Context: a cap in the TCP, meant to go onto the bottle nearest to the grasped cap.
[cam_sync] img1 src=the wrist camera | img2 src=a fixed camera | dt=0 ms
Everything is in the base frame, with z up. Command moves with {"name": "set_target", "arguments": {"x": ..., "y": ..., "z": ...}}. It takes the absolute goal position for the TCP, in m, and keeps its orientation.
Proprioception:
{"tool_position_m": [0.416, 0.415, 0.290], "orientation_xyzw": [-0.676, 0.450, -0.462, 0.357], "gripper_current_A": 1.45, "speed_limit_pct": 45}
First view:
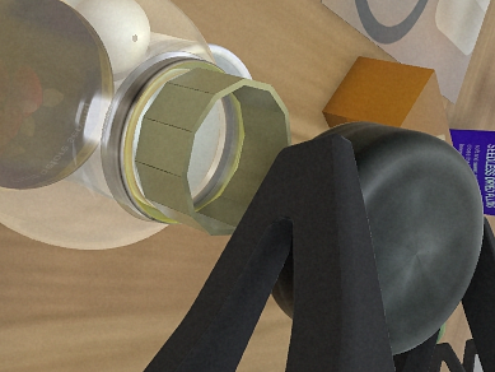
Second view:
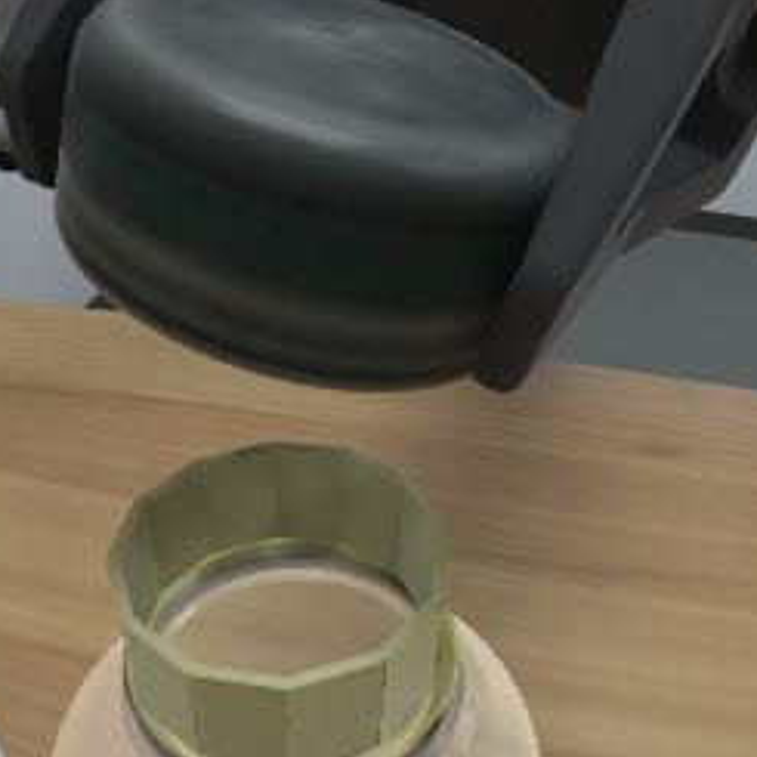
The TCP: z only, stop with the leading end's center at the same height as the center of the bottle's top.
{"name": "set_target", "arguments": {"x": 0.416, "y": 0.415, "z": 0.258}}
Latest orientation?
[-0.676, 0.450, -0.462, 0.357]
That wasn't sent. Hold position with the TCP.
{"name": "set_target", "arguments": {"x": 0.416, "y": 0.415, "z": 0.290}}
